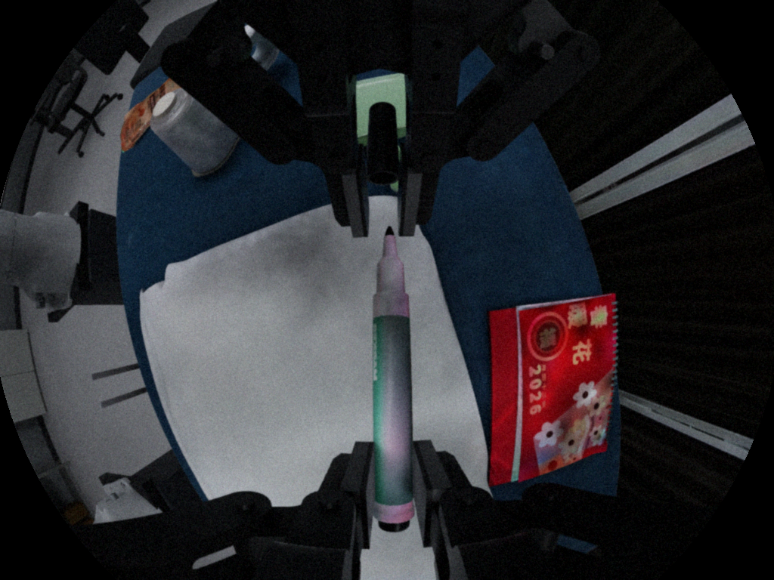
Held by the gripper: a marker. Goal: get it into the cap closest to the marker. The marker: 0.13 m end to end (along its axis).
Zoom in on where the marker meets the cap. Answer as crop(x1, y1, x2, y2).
crop(310, 150, 450, 290)
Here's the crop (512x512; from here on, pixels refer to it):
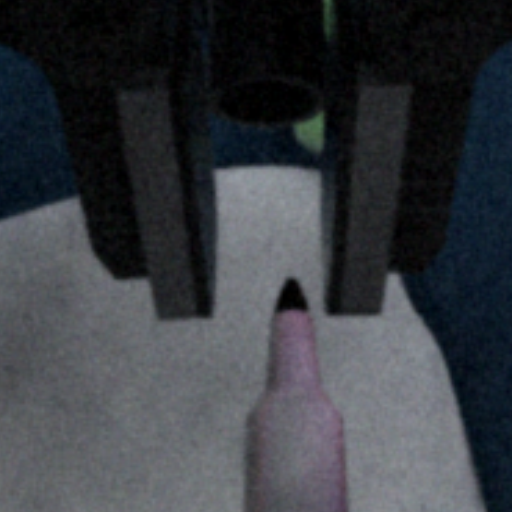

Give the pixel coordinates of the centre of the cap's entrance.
(266,102)

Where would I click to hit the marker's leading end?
(291,281)

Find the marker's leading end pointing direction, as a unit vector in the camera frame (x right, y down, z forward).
[-0.01, -0.93, 0.35]

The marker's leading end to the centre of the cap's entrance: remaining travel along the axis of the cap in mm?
22.4 mm

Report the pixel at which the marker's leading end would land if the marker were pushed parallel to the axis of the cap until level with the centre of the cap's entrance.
(289,121)

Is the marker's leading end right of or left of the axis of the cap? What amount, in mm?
right, 2.8 mm

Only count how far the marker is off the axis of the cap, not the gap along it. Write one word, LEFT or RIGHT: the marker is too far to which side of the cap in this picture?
RIGHT

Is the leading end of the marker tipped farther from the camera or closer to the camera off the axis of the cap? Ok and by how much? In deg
farther, 17.5°

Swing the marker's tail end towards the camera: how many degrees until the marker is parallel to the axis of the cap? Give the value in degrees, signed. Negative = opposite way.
-17.5

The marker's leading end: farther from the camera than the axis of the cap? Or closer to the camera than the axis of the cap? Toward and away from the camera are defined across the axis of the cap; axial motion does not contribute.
farther

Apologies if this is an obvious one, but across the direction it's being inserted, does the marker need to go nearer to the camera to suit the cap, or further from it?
nearer
